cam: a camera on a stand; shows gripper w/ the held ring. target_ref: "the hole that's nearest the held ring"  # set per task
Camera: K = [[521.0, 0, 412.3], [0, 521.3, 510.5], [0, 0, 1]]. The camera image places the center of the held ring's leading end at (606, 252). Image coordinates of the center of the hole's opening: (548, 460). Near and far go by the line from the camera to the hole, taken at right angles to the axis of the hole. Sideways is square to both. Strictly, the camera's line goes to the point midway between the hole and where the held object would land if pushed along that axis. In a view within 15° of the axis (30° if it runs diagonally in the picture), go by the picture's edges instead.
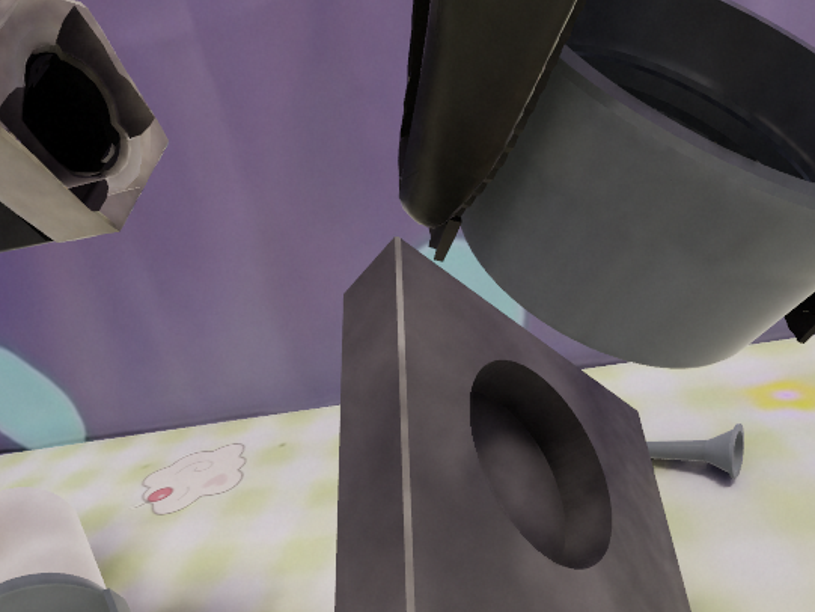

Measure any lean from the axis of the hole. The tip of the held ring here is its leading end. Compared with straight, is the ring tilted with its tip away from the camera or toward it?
It's tilted with its tip away from the camera.
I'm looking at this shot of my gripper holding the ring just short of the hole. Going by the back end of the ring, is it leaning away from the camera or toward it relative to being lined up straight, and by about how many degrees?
Toward the camera, 18.0°
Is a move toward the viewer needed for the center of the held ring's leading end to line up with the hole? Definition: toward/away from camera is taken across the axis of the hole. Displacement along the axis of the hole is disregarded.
no
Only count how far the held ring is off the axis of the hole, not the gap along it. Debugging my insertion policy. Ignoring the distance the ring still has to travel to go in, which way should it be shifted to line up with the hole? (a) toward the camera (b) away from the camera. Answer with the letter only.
b
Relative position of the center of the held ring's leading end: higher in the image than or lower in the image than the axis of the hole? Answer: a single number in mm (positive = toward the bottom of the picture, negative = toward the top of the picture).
-17.4
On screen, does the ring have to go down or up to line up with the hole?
Down
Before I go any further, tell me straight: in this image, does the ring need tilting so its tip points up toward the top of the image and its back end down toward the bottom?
Yes
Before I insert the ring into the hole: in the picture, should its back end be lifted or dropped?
Dropped
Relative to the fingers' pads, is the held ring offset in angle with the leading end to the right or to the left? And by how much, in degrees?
0.1° right
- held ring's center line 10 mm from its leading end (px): (676, 139)
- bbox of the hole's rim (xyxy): [469, 359, 612, 569]
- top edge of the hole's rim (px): (491, 361)
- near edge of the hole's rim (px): (498, 502)
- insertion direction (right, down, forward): [-0.65, 0.34, 0.68]
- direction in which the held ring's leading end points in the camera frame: [-0.24, 0.48, 0.84]
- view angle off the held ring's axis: 64.3°
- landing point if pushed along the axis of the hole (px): (434, 382)
